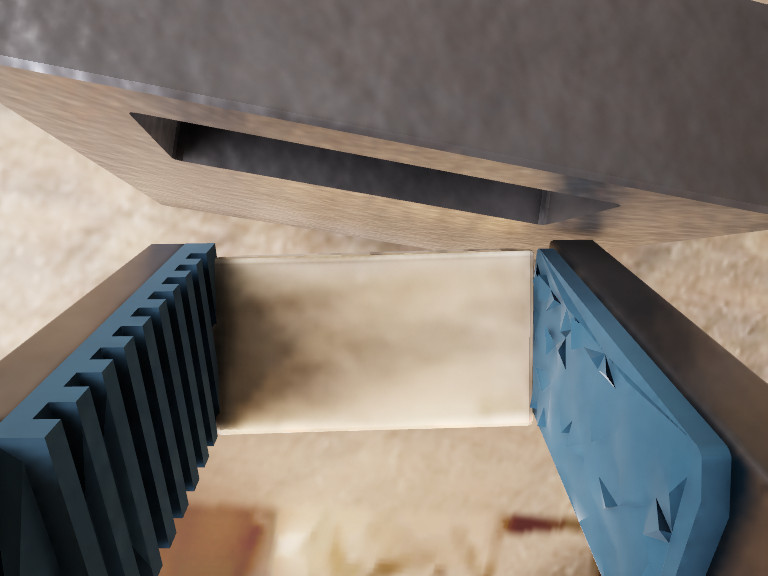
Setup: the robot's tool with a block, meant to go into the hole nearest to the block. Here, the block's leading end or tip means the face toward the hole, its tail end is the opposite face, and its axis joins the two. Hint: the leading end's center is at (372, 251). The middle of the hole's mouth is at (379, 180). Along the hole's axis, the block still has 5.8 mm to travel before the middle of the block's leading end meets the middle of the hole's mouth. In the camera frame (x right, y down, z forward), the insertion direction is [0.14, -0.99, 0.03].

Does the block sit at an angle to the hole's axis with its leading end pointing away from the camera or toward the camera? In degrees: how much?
Toward, 6°
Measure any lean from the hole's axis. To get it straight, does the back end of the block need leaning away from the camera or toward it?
Toward the camera
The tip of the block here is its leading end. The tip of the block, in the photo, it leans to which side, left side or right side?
left
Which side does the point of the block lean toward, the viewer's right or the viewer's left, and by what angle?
The viewer's left, 10°
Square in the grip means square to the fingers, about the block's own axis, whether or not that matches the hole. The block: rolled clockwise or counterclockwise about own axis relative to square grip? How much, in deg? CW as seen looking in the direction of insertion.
0°
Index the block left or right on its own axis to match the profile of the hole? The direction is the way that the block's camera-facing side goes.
Right
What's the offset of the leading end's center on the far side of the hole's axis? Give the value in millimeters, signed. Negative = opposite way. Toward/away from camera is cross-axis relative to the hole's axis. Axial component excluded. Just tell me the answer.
+21.5
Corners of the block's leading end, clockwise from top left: (207, 257), (237, 255), (510, 246), (535, 247)
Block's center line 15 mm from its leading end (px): (375, 352)
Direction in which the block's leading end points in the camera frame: [-0.03, -1.00, -0.08]
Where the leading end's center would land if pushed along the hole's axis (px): (378, 212)
